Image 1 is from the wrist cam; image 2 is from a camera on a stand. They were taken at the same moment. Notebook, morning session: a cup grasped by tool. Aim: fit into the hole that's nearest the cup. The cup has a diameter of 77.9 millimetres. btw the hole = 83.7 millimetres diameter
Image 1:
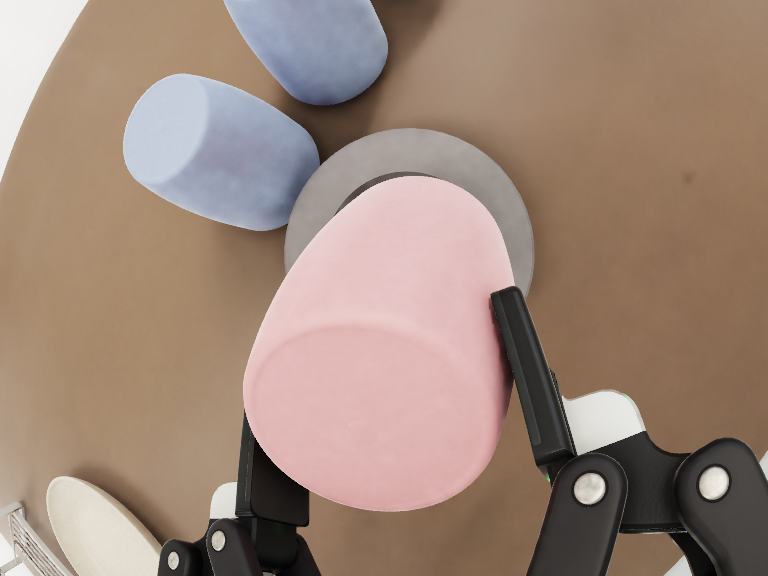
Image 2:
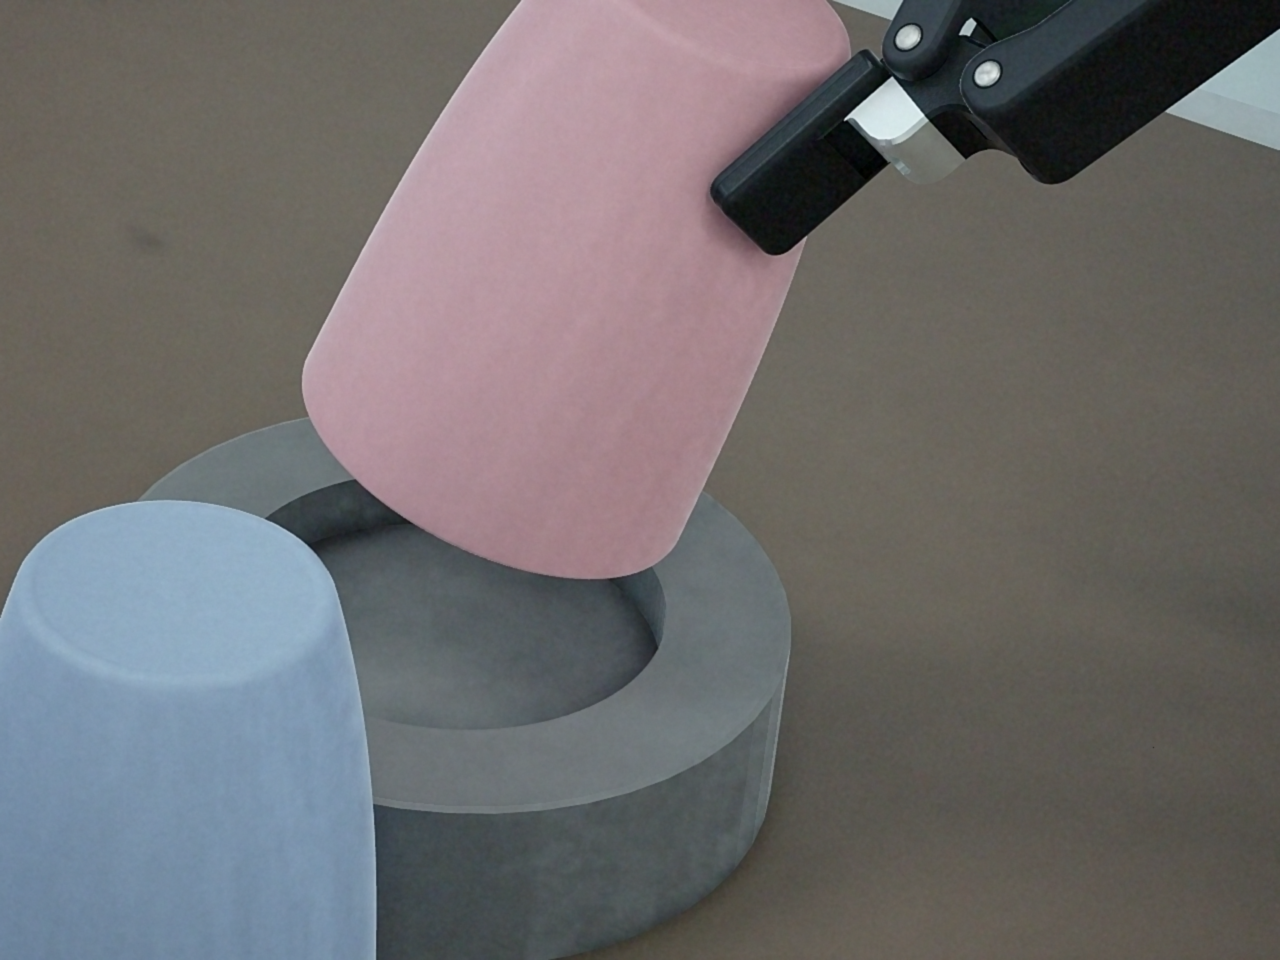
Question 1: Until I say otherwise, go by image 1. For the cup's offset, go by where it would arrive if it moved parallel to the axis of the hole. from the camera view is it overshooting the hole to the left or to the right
to the right
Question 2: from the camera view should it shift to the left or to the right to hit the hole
to the left
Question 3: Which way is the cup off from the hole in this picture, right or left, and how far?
Right, 9 mm
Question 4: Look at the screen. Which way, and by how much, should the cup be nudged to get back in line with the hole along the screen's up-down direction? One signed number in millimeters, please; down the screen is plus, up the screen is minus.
-7 mm
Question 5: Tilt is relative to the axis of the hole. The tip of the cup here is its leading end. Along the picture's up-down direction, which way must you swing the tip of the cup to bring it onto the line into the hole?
Downward
